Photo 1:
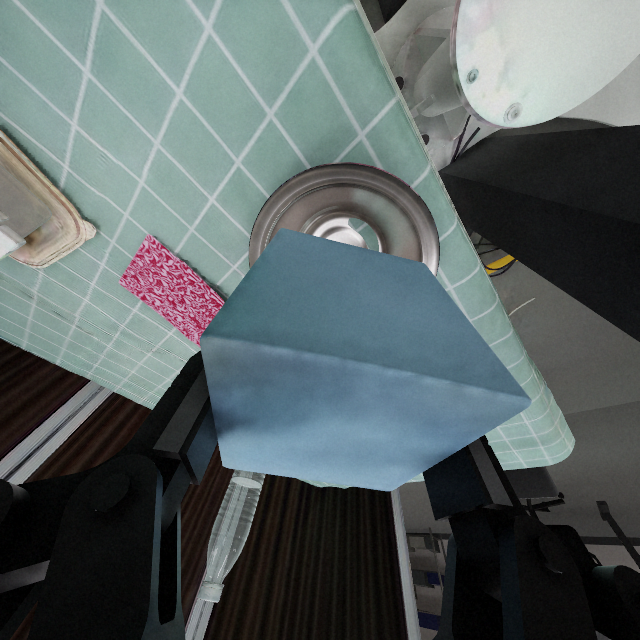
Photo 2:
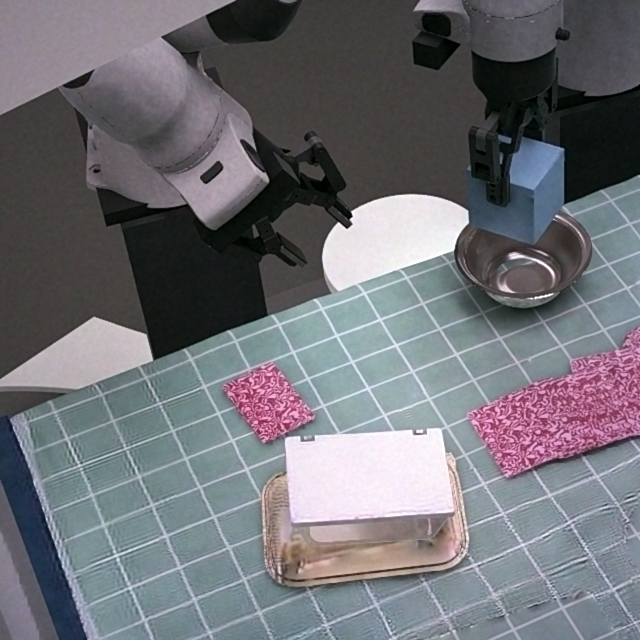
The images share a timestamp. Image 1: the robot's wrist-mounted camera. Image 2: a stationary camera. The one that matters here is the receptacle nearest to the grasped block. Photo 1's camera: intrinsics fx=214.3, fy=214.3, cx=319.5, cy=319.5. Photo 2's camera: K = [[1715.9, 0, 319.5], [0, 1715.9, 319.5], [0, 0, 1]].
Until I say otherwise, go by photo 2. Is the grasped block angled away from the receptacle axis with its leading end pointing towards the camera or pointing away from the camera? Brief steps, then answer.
If it were straight, the grasped block would be seen about 47° from end-on
It's seen about 50° from end-on
Its tail end leans 50 - 47 = 3° away from the camera, so its leading end points towards the camera
Answer: Towards
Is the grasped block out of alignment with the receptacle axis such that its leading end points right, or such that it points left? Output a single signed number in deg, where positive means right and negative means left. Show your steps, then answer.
Leading end at (516, 214)
50 mm back along its center line: (516, 174)
If it were straight, that would be at (515, 176)
The difference has a component of 0.6 px right
At about 1.06 px/mm, that's 0.6 / 1.06 = 0.6 mm
Its tail end leans asin(0.6 / 50) = 1° that way, so its leading end points left
Answer: -1
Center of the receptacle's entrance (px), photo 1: (339, 277)
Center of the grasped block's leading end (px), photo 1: (335, 308)
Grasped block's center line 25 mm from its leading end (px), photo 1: (334, 340)
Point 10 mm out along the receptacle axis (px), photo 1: (338, 283)
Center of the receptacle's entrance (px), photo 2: (522, 250)
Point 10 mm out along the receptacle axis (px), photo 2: (522, 242)
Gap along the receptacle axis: 47.7 mm
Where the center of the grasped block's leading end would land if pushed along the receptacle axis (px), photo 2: (517, 249)
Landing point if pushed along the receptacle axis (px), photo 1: (339, 270)
